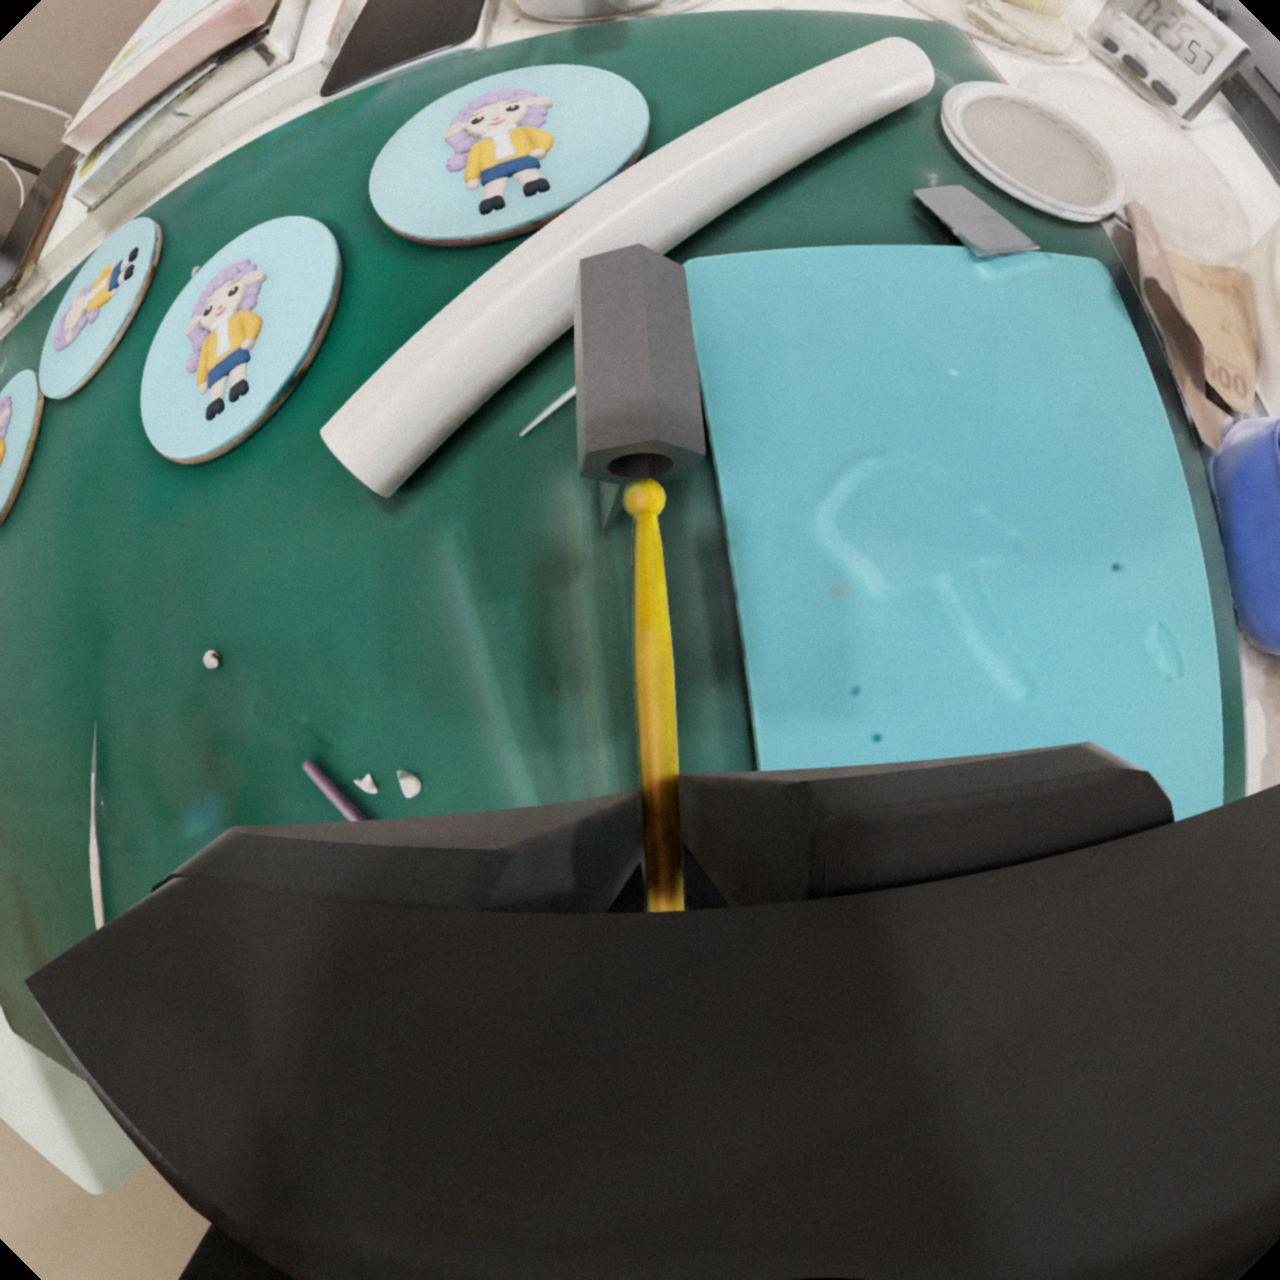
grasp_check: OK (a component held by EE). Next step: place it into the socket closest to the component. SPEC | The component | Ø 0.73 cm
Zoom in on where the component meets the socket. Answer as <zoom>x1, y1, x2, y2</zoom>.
<zoom>480, 410, 730, 660</zoom>
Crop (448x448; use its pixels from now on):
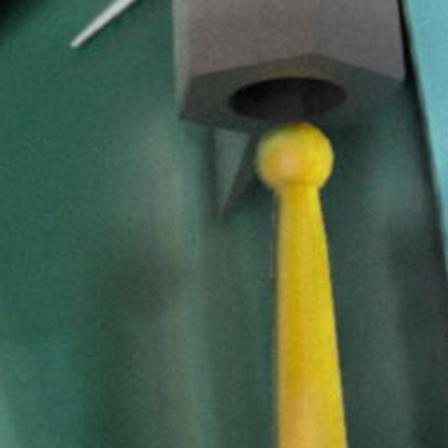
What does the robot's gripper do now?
Swing the component's tail end 3 deg nearer to the camera, pivoting on its leading end. Shift the component 1.6 mm nearer to the camera. Then guide it straight in.
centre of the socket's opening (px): (287,99)
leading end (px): (291,122)
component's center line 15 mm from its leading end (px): (300,280)
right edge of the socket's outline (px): (347,96)
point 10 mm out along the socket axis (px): (294,203)
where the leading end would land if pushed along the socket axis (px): (290,105)
